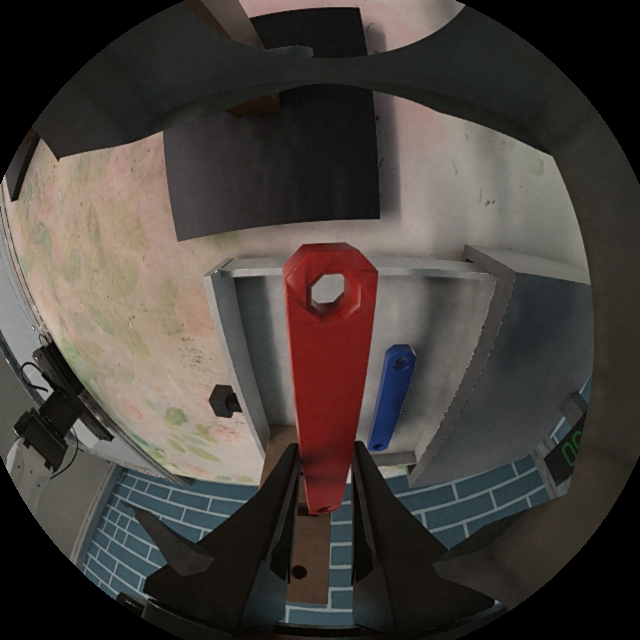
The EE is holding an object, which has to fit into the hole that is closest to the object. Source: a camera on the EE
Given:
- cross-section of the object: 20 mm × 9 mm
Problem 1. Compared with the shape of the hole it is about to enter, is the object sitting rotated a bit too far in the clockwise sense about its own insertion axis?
No
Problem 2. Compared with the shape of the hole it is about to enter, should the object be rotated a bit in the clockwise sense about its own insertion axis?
Yes
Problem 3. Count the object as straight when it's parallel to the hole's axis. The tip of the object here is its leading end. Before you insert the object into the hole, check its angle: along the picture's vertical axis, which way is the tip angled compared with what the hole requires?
Down
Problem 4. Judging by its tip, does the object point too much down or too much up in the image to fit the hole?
down
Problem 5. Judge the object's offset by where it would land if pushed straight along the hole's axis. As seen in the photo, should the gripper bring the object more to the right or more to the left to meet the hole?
It should bring it more to the left.
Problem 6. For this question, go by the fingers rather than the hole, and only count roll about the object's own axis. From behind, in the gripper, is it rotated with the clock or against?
against
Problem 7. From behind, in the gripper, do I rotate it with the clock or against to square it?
with
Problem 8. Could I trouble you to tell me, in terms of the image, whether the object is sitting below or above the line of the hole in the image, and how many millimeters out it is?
Below, 1.3 mm
